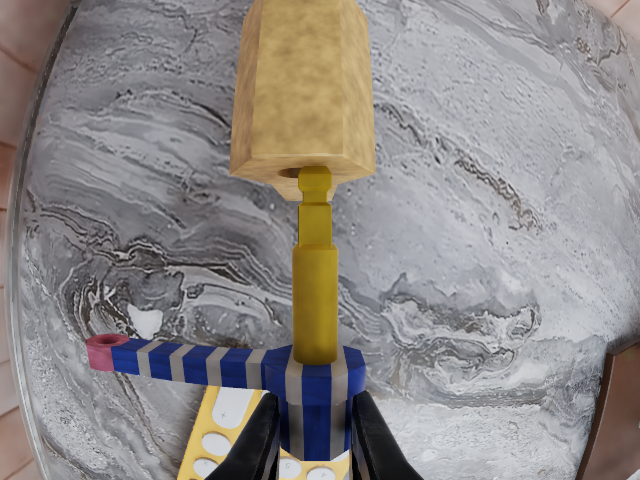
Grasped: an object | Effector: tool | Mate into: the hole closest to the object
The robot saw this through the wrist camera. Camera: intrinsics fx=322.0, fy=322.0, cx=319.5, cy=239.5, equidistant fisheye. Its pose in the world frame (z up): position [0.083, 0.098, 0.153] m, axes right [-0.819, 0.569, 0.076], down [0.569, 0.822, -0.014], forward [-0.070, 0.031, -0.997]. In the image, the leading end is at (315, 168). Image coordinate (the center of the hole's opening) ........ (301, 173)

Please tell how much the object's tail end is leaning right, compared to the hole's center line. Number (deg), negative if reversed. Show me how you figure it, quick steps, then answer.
Leading end at (315, 168)
50 mm back along its center line: (315, 355)
If it were straight, that would be at (315, 356)
The difference has a component of 0.4 px right
At about 3.73 px/mm, that's 0.4 / 3.73 = 0.1 mm
Its tail end leans asin(0.1 / 50) = 0° that way
Answer: 0
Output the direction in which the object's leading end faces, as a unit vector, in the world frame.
[-0.57, -0.82, 0.02]
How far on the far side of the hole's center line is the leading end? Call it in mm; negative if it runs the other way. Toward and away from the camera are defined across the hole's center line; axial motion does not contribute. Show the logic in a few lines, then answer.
Leading end at (315, 168), hole at (301, 173)
Gap along the axis ≈ 0.9 mm
Pushed straight in, it lands at (315, 165)
Its miss has a component of 8.5 px to the near side
Scale that way ≈ 0.83 px/mm
Offset = 8.5 / 0.83 = 10.2 mm
Answer: -10.2
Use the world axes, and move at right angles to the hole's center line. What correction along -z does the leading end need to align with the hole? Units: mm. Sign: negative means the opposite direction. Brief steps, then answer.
Move right ≈ -3.8 mm, along [-0.82, 0.57, 0.04]
Move to the far side ≈ 10.3 mm, along [-0.03, 0.02, -1.00]
z: -3.8 × 0.04 + 10.3 × -1.0 = -10.5 mm
Answer: 10.5
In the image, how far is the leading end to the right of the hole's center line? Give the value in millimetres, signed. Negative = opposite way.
3.8
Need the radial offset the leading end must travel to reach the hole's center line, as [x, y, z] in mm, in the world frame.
[2.8, -1.9, -10.4]
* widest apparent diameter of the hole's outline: 50 px
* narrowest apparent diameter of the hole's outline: 11 px
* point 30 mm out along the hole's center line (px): (301, 276)
